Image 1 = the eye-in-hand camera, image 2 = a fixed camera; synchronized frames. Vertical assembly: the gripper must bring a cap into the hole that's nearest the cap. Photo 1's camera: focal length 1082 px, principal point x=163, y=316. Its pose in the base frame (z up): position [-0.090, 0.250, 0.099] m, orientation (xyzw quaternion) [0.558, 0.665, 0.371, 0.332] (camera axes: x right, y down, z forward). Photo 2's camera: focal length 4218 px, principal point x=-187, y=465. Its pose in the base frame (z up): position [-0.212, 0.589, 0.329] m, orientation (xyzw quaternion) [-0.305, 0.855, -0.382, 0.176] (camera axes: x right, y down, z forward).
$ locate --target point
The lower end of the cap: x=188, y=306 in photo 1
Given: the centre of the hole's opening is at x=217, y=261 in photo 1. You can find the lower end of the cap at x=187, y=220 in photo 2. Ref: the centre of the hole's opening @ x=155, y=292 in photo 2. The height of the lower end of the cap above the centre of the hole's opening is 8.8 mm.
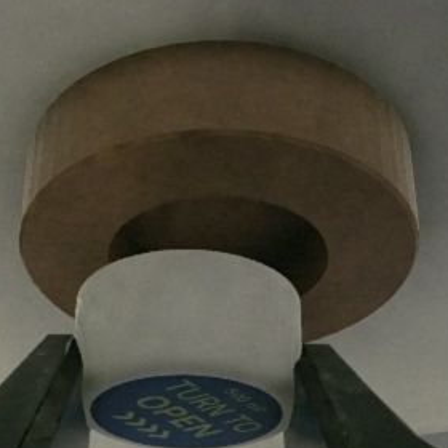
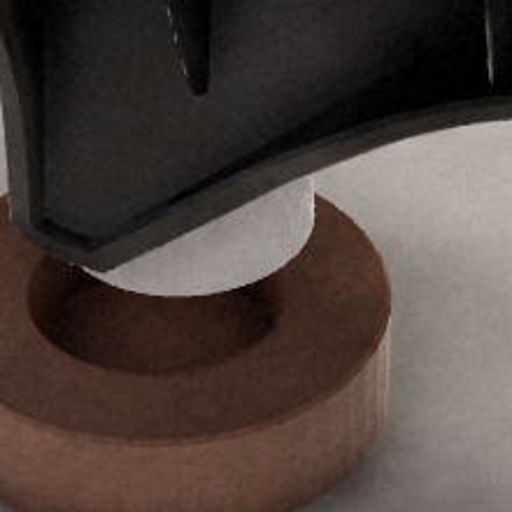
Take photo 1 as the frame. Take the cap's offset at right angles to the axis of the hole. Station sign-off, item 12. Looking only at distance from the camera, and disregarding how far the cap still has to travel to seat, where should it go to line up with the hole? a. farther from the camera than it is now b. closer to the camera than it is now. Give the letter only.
a

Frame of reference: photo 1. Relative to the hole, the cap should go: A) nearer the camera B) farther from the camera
B

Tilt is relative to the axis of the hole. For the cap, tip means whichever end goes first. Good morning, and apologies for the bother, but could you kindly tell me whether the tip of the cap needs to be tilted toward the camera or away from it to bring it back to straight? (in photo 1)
Away

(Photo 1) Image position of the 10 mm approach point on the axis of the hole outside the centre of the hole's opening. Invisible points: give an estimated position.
x=217, y=323

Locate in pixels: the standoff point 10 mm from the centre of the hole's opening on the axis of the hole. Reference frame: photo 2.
x=154, y=225

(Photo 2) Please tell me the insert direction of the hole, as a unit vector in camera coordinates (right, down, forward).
[0.07, 0.76, 0.65]

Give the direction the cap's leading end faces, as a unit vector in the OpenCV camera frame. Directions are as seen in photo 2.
[0.11, 0.77, 0.63]

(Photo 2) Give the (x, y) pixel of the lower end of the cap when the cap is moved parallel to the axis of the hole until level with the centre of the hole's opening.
x=187, y=278

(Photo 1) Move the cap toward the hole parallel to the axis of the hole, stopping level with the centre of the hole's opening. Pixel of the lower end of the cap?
x=189, y=252

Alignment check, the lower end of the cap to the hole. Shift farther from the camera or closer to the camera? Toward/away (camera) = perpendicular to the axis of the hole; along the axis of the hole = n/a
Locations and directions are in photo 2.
Closer

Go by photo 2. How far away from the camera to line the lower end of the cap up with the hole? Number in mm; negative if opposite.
-2
